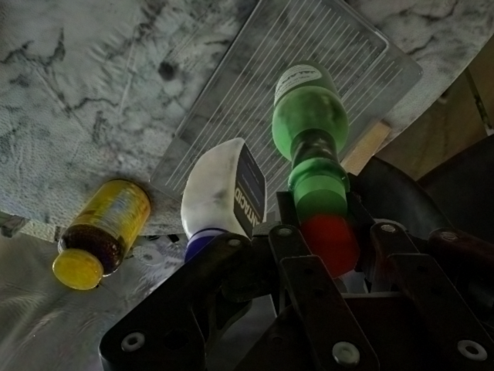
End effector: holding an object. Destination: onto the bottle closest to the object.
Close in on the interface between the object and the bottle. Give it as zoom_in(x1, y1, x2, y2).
zoom_in(260, 160, 370, 270)
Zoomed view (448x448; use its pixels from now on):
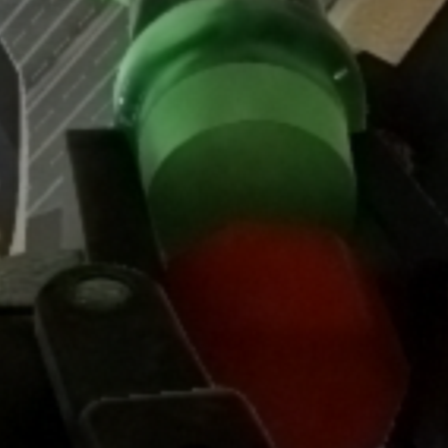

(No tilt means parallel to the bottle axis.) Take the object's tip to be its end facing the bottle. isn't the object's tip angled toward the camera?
yes

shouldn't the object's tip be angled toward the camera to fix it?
no

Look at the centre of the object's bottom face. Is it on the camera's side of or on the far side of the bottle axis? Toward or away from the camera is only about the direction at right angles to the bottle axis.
Far side

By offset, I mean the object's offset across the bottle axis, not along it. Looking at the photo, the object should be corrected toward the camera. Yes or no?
Yes
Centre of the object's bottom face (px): (259, 310)
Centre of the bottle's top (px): (250, 207)
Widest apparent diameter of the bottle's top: 214 px
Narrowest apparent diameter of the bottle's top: 169 px
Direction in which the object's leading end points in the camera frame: [-0.02, -0.59, 0.81]
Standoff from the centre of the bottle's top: 8 mm
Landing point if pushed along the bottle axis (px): (252, 261)
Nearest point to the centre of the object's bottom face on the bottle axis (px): (257, 255)
